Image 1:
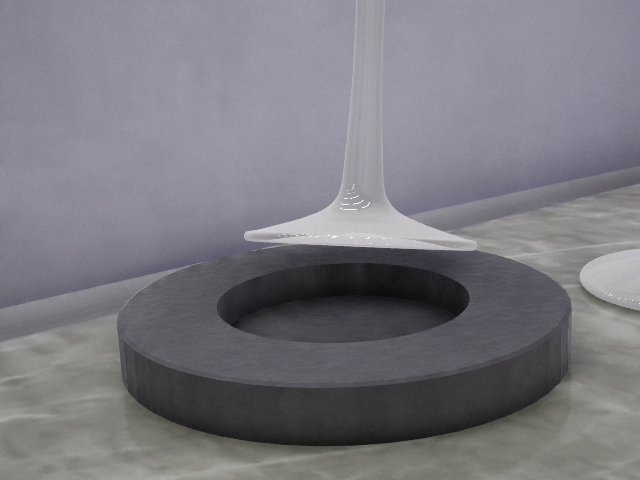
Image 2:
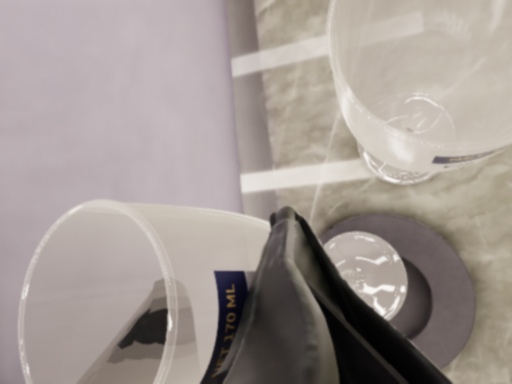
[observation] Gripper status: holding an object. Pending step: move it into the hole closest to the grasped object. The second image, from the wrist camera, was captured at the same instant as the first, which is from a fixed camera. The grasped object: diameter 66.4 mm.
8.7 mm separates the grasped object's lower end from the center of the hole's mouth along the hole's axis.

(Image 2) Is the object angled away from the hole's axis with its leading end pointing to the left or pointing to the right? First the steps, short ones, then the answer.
Leading end at (357, 278)
50 mm back along its center line: (336, 281)
If it were straight, that would be at (351, 300)
The difference has a component of 18.0 px to the left
At about 1.77 px/mm, that's 18.0 / 1.77 = 10.2 mm
Its tail end leans asin(10.2 / 50) = 12° that way, so its leading end points to the right
Final answer: right

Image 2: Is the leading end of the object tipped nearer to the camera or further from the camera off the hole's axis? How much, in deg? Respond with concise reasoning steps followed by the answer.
Leading end at (357, 278)
50 mm back along its center line: (336, 281)
If it were straight, that would be at (351, 300)
The difference has a component of 14.7 px nearer to the camera
At about 1.67 px/mm, that's 14.7 / 1.67 = 8.8 mm
Its tail end leans asin(8.8 / 50) = 10° that way, so its leading end points further from the camera
Final answer: further, 10°

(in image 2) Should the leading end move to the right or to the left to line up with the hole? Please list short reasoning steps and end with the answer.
Leading end at (357, 278), hole at (380, 298)
Gap along the axis ≈ 8.7 mm
Pushed straight in, it lands at (358, 275)
Its miss has a component of 25.7 px to the left
Scale that way ≈ 1.46 px/mm
Offset = 25.7 / 1.46 = 17.6 mm
Final answer: right

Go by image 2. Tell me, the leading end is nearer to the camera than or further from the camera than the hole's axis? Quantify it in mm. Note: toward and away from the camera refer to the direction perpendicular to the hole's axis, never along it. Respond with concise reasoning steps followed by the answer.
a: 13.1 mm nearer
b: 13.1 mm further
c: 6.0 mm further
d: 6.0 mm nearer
Image 2: leading end at (357, 278), hole at (380, 298)
Image 1: leading end at (360, 246), hole at (342, 298)
Let g be the gap along the axis, d the offset away from image 2's camera, and s the offset to the right in image 2
s ≈ -17.6 mm
In image 2 it looks -11.6 mm out along the axis: 0.3 g + 0.95 d + 0.1 s = -11.6
In image 1 it looks 14.9 mm out along the axis: 0.95 g - 0.12 d - 0.29 s = 14.9
Solving: g = 8.7 mm, d = -13.1 mm
Final answer: a
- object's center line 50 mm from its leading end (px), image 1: (368, 71)
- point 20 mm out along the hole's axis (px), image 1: (339, 227)
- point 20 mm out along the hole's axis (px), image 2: (380, 307)
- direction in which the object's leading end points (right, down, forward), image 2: [0.49, 0.17, 0.86]
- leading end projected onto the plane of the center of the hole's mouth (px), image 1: (361, 275)
